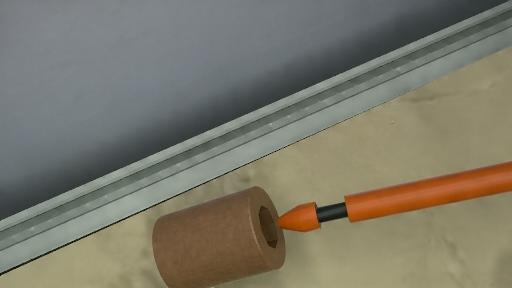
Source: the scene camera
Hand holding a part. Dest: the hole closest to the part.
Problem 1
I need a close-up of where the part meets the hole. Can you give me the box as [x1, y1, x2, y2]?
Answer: [250, 158, 380, 288]
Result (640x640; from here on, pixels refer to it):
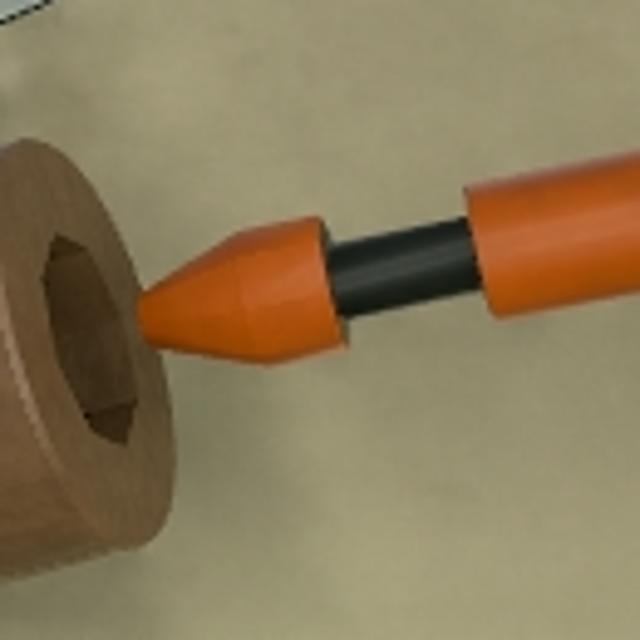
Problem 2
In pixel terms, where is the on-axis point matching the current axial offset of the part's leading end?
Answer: (140, 324)
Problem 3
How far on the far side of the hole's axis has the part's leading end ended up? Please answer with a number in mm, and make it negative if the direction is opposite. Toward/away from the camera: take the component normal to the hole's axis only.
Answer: 0
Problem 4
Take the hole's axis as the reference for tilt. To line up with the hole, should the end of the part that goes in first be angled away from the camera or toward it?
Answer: away
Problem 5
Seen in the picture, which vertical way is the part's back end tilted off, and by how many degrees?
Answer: Down, 5°
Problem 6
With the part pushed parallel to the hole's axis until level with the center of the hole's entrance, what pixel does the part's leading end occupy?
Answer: (91, 336)
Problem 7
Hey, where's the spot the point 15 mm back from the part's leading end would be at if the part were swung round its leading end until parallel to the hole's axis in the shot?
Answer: (340, 263)
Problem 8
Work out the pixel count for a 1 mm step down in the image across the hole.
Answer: 14.4
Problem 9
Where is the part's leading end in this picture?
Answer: (141, 322)
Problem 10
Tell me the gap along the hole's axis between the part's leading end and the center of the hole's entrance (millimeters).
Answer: 4
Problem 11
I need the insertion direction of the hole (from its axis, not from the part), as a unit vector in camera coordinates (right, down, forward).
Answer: [-0.90, 0.31, 0.31]
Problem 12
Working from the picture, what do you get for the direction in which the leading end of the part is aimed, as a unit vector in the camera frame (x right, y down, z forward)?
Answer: [-0.96, 0.22, 0.18]
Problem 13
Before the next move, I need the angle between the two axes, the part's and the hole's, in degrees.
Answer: 10
